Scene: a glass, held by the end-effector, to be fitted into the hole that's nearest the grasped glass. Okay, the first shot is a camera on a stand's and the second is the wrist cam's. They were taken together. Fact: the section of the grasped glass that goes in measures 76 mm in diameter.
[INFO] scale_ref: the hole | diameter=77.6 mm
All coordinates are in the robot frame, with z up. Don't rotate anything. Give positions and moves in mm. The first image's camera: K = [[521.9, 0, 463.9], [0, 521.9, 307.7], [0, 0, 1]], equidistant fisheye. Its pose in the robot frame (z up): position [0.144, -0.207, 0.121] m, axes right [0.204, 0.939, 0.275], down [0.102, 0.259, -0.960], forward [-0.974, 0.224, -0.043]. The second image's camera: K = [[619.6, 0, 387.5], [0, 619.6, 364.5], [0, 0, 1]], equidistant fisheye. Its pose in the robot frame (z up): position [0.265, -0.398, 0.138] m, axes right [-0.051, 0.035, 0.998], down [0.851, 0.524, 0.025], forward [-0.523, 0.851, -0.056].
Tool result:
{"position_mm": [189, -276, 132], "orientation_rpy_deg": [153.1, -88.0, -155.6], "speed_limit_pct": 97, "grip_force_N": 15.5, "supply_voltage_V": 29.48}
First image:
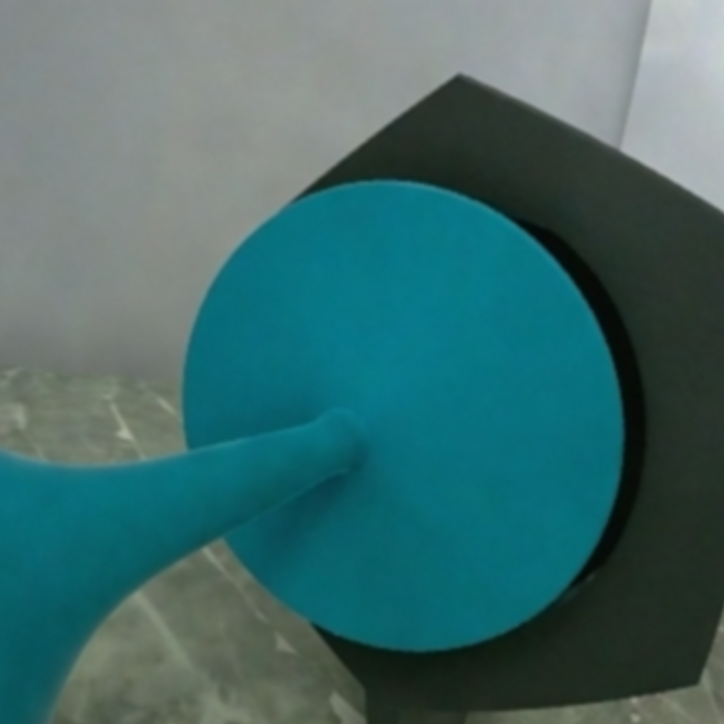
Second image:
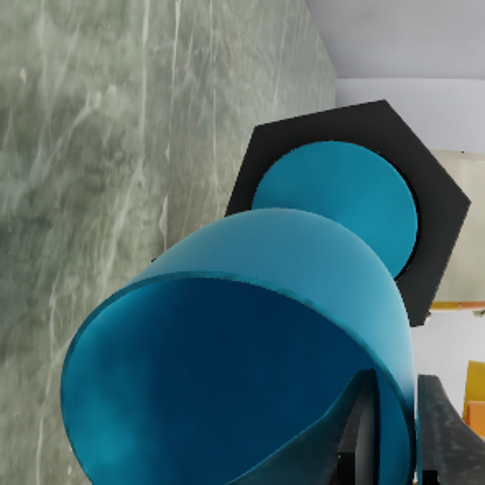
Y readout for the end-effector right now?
-276 mm
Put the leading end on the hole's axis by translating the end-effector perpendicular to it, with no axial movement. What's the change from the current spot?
[0, 0, 1]
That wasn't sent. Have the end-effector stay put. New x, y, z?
[189, -276, 132]
